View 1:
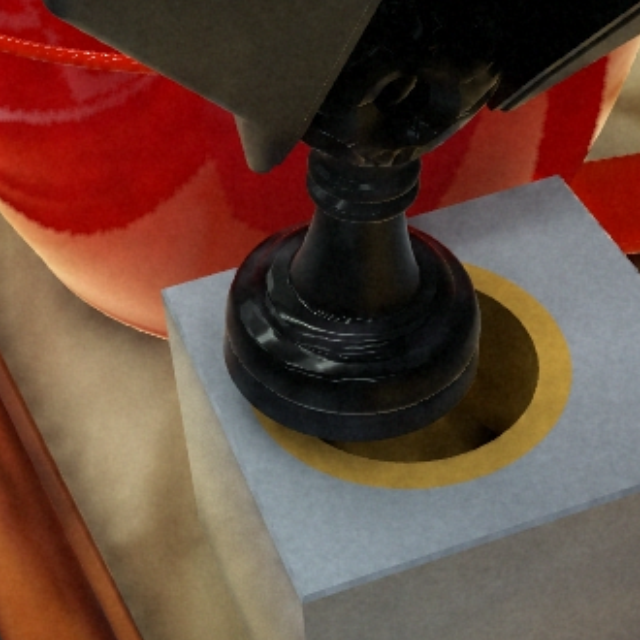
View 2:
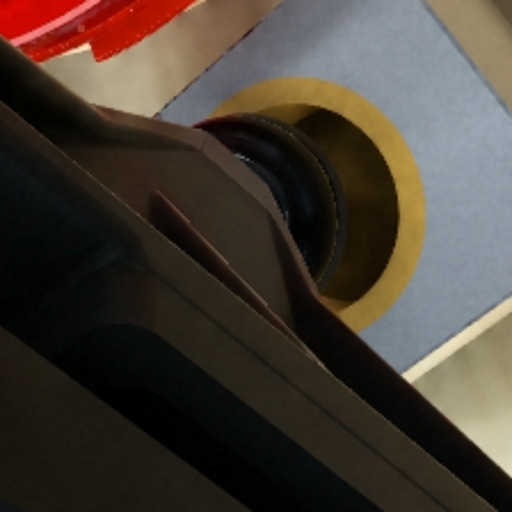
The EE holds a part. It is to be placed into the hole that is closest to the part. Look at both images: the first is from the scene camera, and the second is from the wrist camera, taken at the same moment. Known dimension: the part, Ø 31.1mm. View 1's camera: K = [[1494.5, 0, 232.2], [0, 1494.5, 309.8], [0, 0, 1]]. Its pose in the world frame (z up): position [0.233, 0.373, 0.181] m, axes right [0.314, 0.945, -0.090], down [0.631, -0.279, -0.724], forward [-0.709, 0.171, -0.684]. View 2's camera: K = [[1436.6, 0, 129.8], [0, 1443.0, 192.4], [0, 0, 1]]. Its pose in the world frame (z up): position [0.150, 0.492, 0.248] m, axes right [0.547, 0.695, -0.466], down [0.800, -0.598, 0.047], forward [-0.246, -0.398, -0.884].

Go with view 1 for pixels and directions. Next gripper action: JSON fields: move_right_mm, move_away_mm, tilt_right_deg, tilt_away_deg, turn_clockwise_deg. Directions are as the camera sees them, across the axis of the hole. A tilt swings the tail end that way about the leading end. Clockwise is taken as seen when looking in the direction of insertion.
{"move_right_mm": 6.7, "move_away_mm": -1.0, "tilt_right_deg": -4, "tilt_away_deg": 1, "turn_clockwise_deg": 0}
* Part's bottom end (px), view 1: [350, 347]
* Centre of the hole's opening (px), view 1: [406, 363]
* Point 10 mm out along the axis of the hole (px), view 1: [405, 303]
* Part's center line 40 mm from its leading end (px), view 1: [366, 79]
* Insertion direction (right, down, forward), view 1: [0.09, 0.72, 0.68]
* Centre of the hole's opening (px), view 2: [294, 212]
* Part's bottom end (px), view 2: [246, 218]
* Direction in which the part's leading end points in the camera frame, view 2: [0.39, -0.05, 0.92]
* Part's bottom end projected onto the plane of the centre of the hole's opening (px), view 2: [252, 217]
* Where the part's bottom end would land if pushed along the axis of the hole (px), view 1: [351, 359]
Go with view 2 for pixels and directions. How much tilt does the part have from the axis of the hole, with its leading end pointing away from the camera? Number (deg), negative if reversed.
+4
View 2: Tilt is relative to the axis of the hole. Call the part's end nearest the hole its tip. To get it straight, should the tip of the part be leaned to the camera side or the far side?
Lean it 4° to the camera side.
